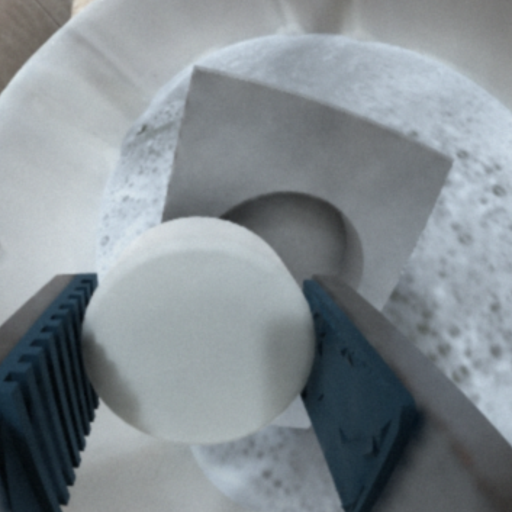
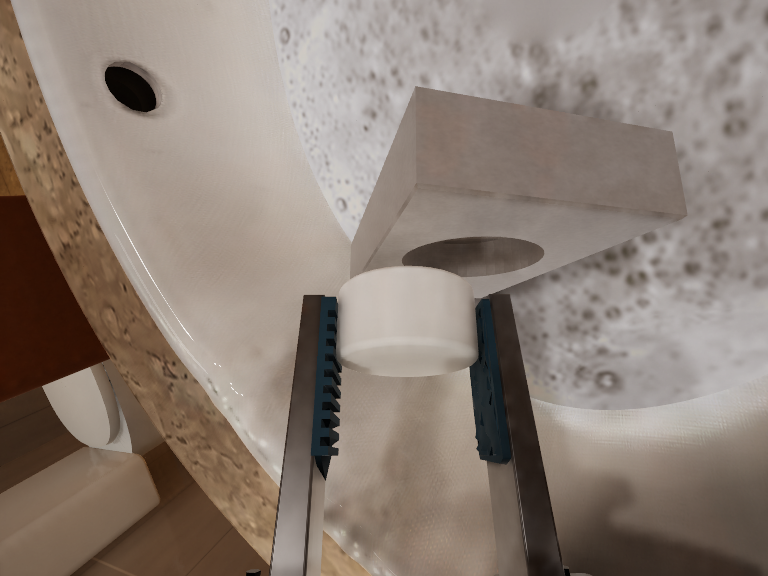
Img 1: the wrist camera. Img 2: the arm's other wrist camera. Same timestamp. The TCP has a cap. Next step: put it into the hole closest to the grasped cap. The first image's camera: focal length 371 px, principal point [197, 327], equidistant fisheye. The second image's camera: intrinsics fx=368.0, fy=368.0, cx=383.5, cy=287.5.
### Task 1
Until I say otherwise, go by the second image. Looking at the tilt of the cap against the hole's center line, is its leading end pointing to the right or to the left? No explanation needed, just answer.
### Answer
Left
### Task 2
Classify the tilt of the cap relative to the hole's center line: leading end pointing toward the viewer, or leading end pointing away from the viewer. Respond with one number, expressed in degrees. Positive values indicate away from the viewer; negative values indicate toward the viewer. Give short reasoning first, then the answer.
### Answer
If it were straight, the cap would be seen about 79° from end-on
It's seen about 66° from end-on
Its tail end leans 79 - 66 = 13° toward the viewer, so its leading end points away from the viewer
=> 13
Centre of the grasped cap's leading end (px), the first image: [198, 311]
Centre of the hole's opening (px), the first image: [281, 275]
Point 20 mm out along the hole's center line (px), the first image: [300, 327]
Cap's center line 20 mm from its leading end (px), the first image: [198, 358]
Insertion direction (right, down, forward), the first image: [0.00, -0.62, 0.79]
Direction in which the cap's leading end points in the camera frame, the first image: [0.00, -0.43, 0.90]
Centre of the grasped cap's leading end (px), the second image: [405, 296]
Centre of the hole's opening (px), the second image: [470, 260]
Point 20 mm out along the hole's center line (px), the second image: [473, 325]
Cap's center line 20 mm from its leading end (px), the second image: [406, 360]
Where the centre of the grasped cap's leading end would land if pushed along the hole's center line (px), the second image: [405, 262]
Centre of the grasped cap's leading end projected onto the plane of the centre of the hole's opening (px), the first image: [198, 285]
